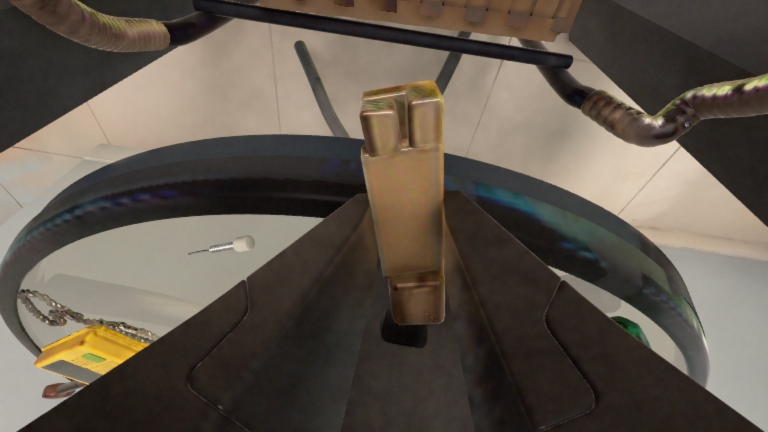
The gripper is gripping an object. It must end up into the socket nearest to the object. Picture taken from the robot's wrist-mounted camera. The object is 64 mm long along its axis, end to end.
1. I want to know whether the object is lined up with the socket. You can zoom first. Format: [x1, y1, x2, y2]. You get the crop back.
[150, 52, 530, 432]
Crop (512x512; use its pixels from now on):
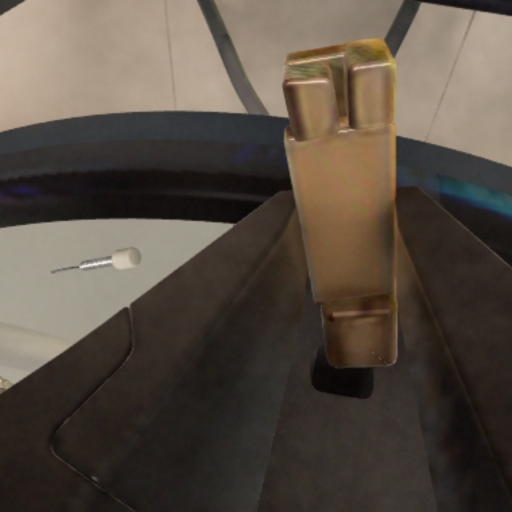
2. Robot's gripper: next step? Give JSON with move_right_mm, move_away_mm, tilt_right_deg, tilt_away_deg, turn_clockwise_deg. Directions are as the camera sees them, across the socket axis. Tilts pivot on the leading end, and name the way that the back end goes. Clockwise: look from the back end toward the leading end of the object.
{"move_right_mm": -2.9, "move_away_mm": 9.8, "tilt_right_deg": 13, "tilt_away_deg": -1, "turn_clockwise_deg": 0}
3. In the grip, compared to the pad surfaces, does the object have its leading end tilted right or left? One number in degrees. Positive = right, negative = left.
0
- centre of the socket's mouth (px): (341, 370)
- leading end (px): (360, 348)
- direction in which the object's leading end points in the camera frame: [0.12, 0.76, 0.63]
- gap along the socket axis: 30.7 mm
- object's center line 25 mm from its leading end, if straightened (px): (383, 277)
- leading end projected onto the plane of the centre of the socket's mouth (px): (342, 406)
